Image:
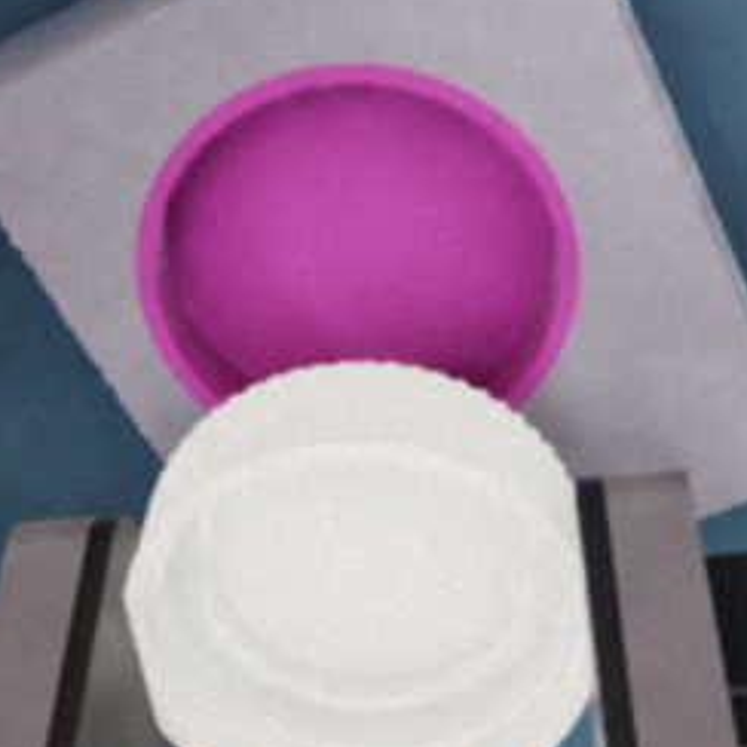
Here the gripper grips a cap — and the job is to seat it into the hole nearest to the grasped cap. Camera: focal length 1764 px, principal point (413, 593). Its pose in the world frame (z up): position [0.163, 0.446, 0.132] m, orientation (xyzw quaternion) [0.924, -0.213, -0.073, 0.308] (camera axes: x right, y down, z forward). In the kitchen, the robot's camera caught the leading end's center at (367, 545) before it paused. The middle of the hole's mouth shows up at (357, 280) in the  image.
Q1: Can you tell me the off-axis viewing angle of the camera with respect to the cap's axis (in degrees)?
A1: 36°

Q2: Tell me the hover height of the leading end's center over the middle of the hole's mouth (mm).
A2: 25.3 mm

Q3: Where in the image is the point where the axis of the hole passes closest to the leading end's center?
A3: (346, 460)

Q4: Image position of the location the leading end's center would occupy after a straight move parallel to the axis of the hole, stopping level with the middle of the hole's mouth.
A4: (375, 357)

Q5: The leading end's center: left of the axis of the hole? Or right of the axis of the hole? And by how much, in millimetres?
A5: right, 1.7 mm

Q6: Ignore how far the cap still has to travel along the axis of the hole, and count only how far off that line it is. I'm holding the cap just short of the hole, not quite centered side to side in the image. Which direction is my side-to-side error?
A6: Rightward.

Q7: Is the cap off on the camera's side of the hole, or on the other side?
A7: the other side

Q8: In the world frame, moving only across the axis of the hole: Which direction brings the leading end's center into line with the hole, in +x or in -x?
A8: +x

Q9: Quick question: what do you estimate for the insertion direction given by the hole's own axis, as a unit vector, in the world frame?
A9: [0.00, 0.00, -1.00]

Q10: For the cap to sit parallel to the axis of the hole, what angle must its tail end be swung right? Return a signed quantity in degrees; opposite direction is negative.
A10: 1

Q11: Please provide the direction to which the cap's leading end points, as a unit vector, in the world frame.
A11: [0.01, 0.00, -1.00]

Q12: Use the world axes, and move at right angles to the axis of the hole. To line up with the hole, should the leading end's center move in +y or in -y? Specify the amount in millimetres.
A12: +y, 6.5 mm
